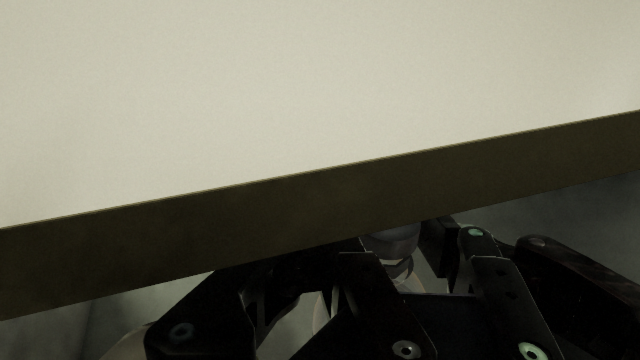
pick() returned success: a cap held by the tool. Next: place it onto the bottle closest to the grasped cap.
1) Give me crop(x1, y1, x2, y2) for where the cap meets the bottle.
crop(320, 180, 430, 290)
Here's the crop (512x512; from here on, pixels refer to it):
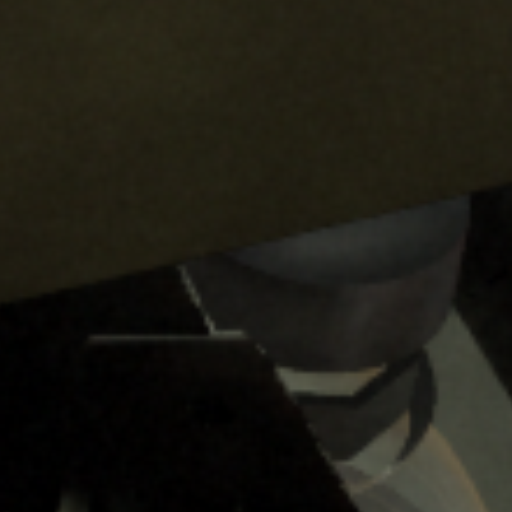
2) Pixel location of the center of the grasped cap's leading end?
(306, 268)
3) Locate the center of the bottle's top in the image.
(302, 316)
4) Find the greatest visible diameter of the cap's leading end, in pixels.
294 px
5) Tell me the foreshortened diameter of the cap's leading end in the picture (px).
195 px
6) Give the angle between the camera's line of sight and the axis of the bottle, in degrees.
42 degrees
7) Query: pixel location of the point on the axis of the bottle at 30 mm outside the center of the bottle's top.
(342, 75)
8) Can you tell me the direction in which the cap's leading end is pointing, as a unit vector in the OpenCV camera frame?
[0.00, 0.83, 0.56]
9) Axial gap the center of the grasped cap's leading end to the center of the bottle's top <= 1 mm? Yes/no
yes
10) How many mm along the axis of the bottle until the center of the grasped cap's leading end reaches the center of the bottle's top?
1 mm
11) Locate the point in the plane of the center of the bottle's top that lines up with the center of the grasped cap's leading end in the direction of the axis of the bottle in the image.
(305, 275)
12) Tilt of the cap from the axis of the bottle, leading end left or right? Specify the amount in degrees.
right, 1 degree
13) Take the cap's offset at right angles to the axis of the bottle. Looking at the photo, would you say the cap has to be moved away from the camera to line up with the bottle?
No
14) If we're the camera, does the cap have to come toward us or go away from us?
toward us
